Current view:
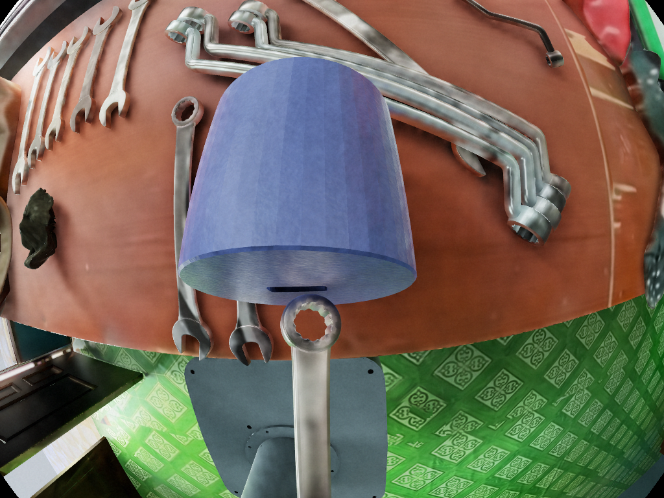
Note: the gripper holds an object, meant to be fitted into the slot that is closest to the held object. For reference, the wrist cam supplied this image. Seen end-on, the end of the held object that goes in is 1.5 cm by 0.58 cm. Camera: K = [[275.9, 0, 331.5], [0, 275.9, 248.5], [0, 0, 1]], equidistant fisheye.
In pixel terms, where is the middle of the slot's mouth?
(297,289)

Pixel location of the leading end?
(310,295)

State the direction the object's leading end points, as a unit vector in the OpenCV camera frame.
[-0.03, -0.89, 0.46]

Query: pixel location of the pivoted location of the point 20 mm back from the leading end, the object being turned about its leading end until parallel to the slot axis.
(311,373)

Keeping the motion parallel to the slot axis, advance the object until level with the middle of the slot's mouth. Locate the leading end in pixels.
(310,289)

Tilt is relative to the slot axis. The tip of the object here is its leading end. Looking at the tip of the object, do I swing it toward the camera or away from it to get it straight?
Toward

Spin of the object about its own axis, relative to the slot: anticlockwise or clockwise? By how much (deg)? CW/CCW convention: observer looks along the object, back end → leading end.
19 deg clockwise

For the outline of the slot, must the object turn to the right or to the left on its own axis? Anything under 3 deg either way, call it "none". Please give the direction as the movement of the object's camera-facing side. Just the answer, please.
left

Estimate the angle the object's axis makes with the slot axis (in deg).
7
